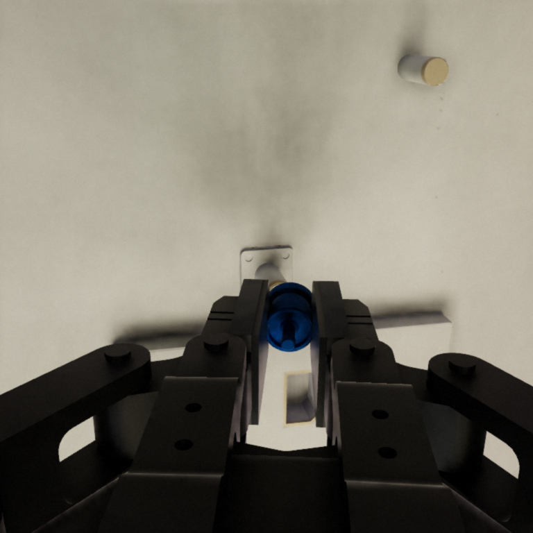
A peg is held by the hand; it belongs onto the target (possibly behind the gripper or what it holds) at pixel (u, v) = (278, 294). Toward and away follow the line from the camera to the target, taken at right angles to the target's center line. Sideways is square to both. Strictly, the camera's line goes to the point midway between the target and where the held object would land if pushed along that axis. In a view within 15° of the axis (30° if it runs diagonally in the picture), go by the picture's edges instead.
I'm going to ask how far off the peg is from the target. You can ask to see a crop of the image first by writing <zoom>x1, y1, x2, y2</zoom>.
<zoom>230, 270, 350, 390</zoom>
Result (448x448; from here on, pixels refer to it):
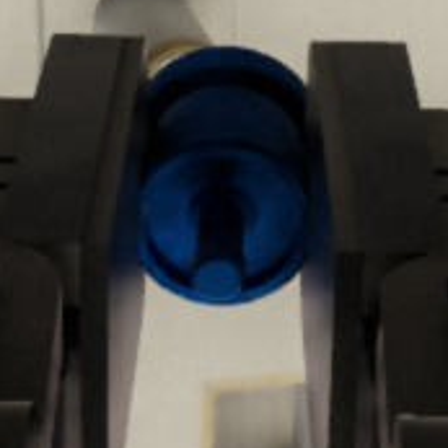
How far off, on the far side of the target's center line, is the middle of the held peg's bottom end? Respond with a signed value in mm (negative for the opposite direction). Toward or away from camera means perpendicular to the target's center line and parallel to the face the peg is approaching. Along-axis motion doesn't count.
-1.8
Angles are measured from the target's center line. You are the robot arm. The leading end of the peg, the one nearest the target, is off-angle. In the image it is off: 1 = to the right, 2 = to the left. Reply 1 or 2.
1
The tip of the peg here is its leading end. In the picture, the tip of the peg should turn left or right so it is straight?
left
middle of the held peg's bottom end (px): (227, 124)
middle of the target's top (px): (183, 90)
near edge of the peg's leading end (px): (187, 48)
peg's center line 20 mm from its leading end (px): (221, 264)
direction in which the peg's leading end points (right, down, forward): [0.06, -0.42, 0.91]
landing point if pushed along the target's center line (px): (192, 62)
